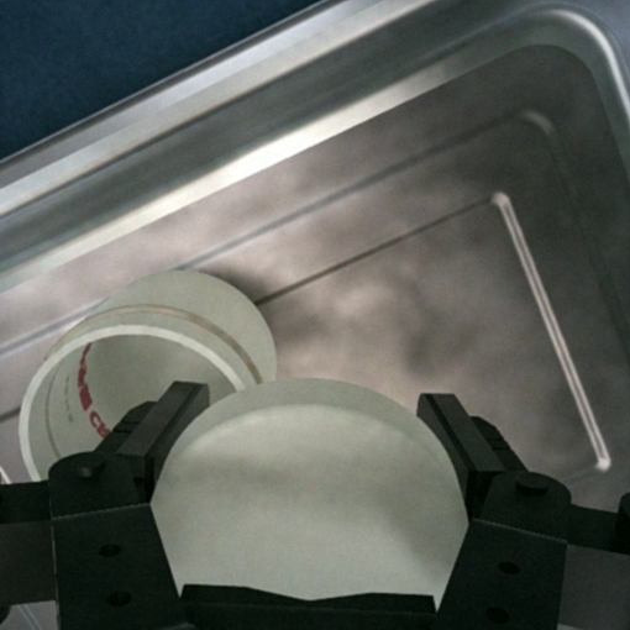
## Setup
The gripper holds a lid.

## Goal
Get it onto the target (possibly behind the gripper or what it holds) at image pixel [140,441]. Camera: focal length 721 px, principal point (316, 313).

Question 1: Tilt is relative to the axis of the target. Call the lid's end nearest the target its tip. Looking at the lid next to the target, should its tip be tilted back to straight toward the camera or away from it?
Its tip should be tilted back away from the camera.
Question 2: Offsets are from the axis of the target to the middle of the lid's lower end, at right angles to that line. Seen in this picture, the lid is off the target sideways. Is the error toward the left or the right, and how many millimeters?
Toward the right, 32.5 mm
